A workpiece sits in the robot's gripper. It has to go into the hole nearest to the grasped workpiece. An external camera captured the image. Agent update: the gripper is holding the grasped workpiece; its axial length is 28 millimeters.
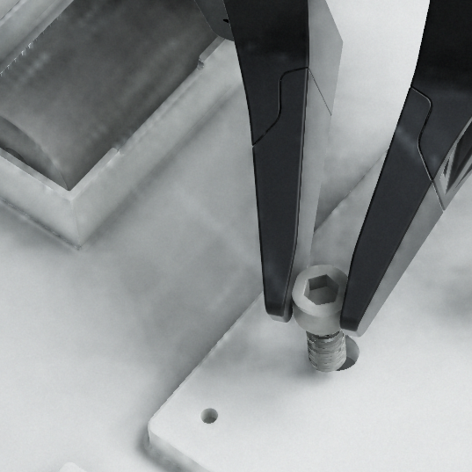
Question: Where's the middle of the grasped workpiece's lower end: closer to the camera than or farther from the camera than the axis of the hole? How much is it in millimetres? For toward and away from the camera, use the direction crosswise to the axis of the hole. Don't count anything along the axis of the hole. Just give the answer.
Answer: closer, 3.5 mm
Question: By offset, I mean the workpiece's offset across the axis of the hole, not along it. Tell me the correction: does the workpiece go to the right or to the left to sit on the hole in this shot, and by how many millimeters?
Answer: To the right, 2.4 millimeters
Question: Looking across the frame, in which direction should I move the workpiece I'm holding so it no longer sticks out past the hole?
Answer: To the right.
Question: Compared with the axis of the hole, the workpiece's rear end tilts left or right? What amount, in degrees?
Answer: left, 1 degree
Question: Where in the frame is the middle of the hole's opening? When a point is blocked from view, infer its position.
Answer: (338, 352)
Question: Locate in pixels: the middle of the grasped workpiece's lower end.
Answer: (327, 357)
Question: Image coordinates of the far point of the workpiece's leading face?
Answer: (327, 340)
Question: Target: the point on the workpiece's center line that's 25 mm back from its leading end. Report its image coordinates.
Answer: (322, 297)
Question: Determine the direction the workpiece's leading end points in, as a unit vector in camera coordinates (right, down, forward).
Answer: [0.07, 0.57, 0.82]
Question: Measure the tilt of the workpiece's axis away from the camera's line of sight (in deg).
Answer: 30 degrees
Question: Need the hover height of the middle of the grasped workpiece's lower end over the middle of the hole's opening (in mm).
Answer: 4.1 mm
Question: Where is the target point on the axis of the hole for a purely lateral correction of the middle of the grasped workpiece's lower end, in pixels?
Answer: (338, 342)
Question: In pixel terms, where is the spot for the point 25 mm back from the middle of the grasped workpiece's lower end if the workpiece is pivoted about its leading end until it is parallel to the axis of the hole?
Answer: (325, 297)
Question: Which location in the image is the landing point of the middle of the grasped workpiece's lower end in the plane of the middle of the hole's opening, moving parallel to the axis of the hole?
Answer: (328, 366)
